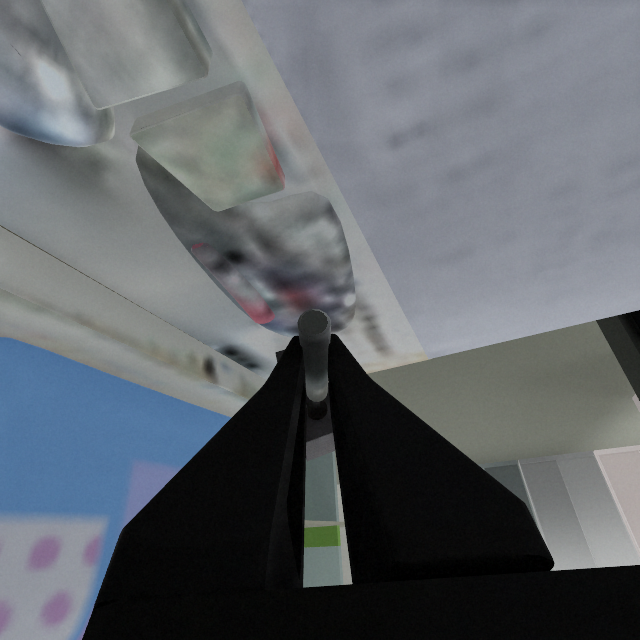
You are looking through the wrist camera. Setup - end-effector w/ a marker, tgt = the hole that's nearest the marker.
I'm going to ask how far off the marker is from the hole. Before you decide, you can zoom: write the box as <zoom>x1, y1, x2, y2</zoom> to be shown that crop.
<zoom>260, 340, 360, 440</zoom>
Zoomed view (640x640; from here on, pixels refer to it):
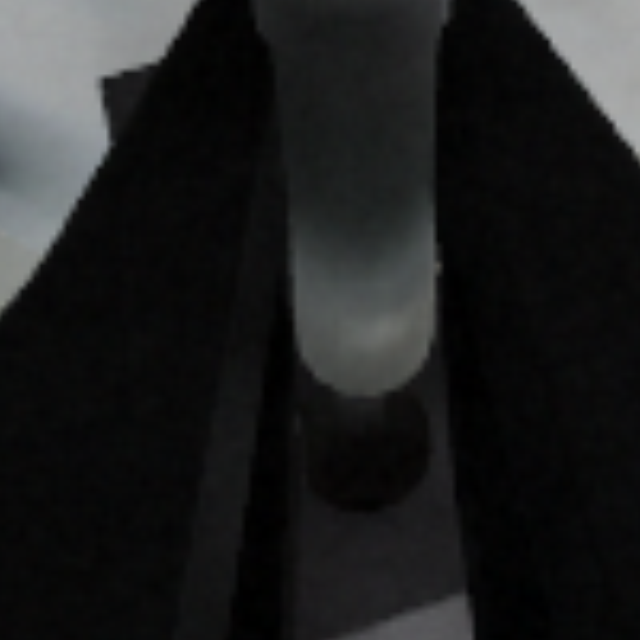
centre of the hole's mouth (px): [361, 441]
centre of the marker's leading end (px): [364, 333]
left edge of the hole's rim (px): [290, 441]
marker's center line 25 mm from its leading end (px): [359, 208]
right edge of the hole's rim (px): [433, 441]
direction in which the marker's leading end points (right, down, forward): [0.00, 0.47, 0.88]
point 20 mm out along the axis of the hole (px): [361, 344]
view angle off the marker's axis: 16.3°
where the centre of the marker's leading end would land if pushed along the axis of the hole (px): [364, 407]
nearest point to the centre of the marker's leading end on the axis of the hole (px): [361, 369]

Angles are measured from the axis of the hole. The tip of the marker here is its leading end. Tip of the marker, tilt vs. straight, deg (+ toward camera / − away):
-4.1°

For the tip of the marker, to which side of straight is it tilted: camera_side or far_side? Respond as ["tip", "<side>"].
["tip", "far_side"]

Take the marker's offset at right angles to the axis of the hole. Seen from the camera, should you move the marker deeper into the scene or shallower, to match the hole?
Shallower

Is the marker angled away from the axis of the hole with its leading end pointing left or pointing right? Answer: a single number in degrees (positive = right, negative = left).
0.7
